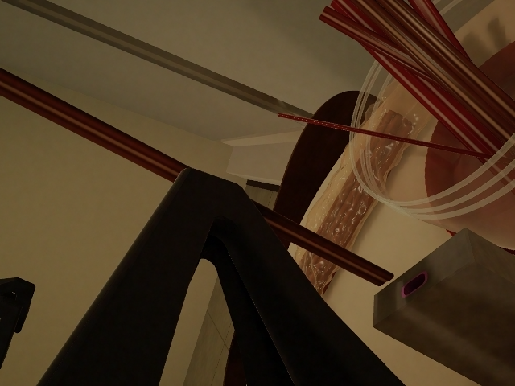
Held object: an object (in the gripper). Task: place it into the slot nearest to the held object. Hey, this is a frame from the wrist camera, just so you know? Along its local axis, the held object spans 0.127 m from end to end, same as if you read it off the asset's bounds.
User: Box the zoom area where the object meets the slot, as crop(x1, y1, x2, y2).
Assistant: crop(280, 170, 460, 350)
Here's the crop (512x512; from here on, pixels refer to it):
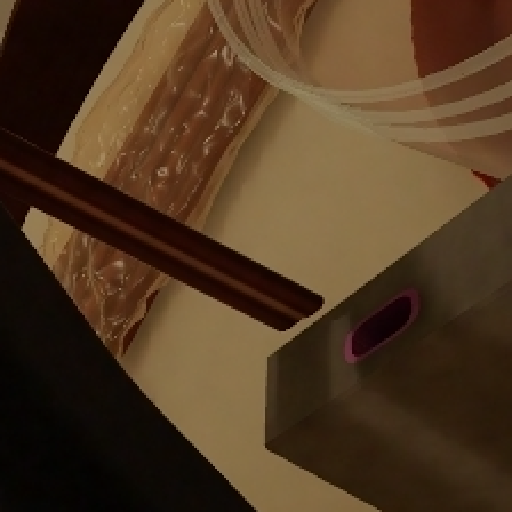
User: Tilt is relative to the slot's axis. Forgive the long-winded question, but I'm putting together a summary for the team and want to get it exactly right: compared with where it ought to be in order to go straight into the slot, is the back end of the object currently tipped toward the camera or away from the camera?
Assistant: Toward
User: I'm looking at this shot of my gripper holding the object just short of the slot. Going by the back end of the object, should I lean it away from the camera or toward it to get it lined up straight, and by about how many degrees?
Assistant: Away from the camera, 11°
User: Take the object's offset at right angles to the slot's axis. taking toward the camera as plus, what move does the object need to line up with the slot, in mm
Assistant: +6.6 mm
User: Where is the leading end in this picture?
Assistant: [300, 314]
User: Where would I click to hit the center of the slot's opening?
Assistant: [380, 326]
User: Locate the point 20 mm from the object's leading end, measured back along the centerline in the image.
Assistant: [131, 227]
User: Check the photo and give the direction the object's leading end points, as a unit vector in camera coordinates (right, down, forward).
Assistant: [0.85, 0.45, 0.27]
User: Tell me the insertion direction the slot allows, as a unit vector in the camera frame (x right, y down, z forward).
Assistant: [0.87, 0.48, 0.08]
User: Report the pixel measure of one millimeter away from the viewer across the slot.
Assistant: 6.3
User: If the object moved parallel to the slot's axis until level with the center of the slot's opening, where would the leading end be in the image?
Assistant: [333, 332]
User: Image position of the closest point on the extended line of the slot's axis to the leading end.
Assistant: [345, 306]
